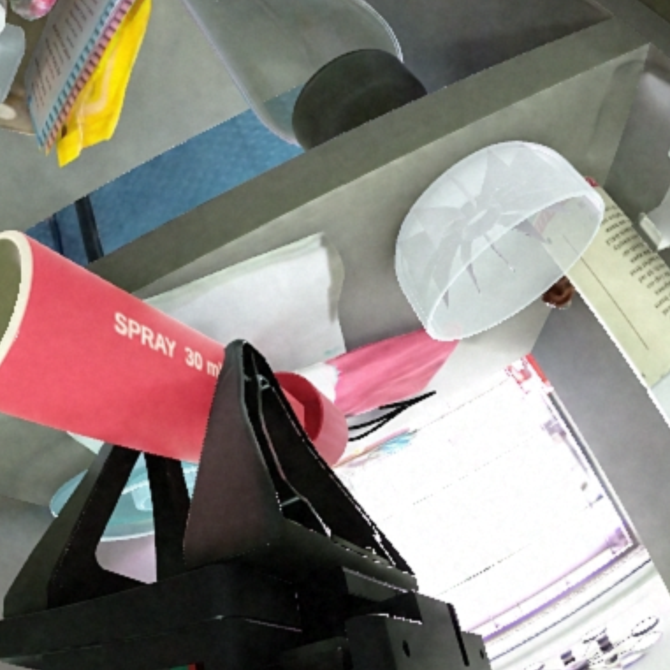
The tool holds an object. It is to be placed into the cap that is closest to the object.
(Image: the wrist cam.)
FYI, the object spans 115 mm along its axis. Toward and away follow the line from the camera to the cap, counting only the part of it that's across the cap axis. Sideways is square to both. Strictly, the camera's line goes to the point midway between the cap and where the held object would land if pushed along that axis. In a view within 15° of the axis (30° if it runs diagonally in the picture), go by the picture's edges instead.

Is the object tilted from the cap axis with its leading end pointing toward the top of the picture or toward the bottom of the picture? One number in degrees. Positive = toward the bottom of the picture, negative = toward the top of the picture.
-5

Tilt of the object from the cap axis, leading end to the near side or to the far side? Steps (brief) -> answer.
If it were straight, the object would be seen about 26° from end-on
It's seen about 32° from end-on
Its tail end leans 32 - 26 = 6° to the far side, so its leading end points to the near side
Final answer: Near side

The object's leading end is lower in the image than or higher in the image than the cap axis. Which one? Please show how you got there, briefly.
Leading end at (270, 426), cap at (277, 416)
Gap along the axis ≈ 3.0 mm
Pushed straight in, it lands at (273, 428)
Its miss has a component of 12.2 px toward the bottom of the picture
Scale that way ≈ 2.82 px/mm
Offset = 12.2 / 2.82 = 4.3 mm
Final answer: Lower

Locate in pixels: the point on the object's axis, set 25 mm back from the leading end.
(229, 412)

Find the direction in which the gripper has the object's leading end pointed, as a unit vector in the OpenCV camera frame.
[0.50, 0.39, 0.77]
